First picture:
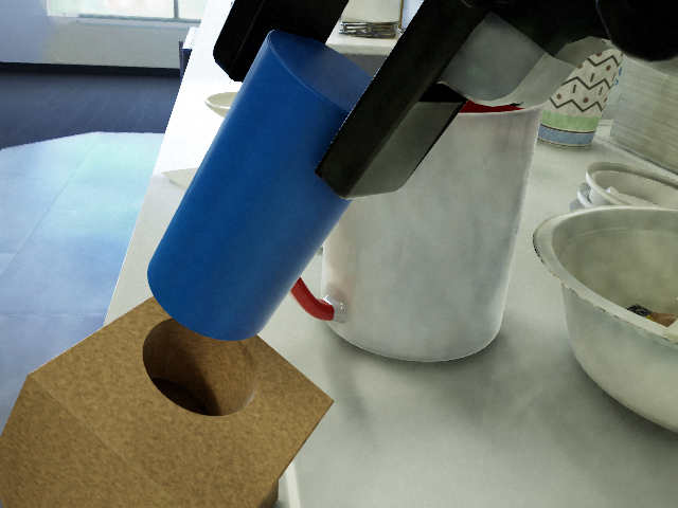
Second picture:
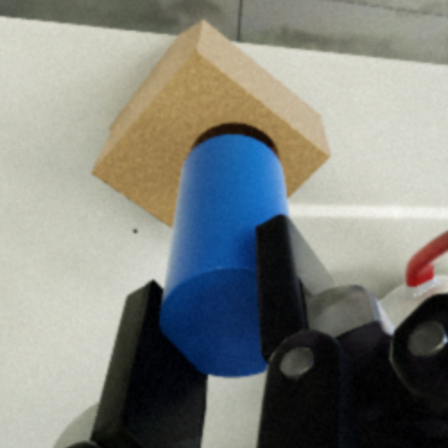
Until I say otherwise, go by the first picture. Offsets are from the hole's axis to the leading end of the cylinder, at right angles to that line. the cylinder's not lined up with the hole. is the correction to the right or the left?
to the right
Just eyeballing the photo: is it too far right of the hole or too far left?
It's too far left.
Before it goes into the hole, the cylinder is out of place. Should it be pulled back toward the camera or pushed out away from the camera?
Pushed out
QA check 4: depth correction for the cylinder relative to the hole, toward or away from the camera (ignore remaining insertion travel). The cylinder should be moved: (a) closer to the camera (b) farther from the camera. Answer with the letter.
b
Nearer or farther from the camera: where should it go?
farther
